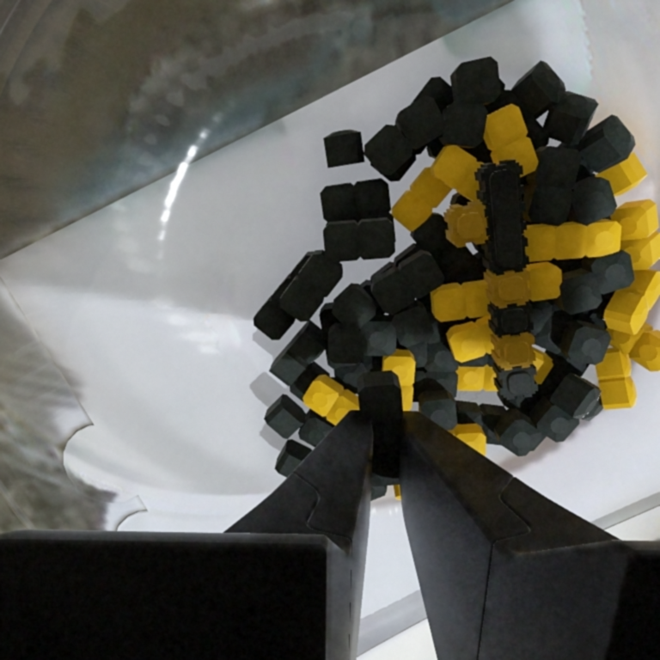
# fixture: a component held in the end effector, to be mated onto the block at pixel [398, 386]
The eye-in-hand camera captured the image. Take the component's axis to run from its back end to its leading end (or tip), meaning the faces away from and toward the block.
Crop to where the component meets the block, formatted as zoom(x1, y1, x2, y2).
zoom(270, 300, 450, 480)
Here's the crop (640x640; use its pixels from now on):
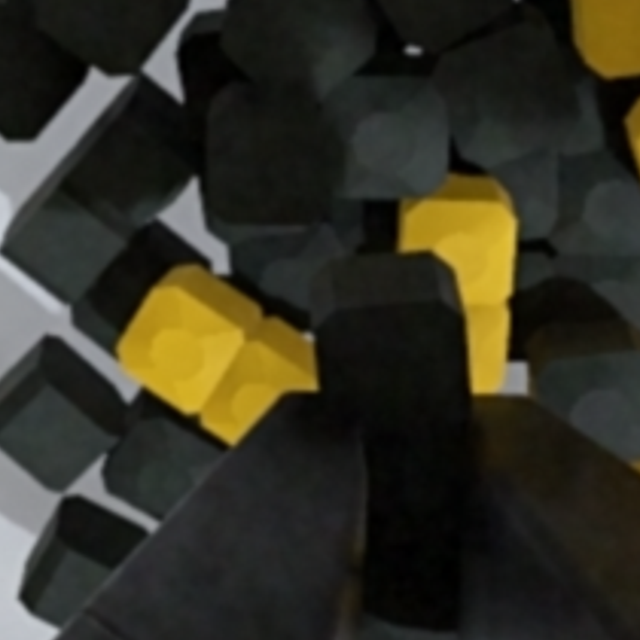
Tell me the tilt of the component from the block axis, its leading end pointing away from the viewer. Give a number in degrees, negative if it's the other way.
-4
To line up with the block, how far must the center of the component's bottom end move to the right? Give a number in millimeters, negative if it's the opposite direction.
5.0
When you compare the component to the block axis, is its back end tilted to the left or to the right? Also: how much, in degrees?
1° right
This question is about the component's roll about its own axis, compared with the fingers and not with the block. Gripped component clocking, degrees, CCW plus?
+7°
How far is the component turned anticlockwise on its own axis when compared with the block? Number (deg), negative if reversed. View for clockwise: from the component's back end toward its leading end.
8
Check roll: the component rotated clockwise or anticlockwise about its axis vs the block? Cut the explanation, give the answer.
anticlockwise
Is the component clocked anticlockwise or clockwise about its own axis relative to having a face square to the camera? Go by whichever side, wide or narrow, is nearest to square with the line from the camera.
clockwise
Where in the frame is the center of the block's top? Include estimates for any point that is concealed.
[455, 306]
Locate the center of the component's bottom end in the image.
[394, 429]
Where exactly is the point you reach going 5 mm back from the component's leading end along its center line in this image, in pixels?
[401, 474]
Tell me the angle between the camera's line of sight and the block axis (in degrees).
23
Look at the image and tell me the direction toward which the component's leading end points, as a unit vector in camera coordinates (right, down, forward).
[0.02, -0.35, 0.94]
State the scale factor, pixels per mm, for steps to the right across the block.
14.8
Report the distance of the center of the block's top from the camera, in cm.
13.0 cm
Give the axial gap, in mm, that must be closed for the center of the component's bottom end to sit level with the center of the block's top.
16.9 mm
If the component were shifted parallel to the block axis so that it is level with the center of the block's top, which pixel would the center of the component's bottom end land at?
[383, 316]
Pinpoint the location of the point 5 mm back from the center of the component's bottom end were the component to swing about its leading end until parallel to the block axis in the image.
[399, 469]
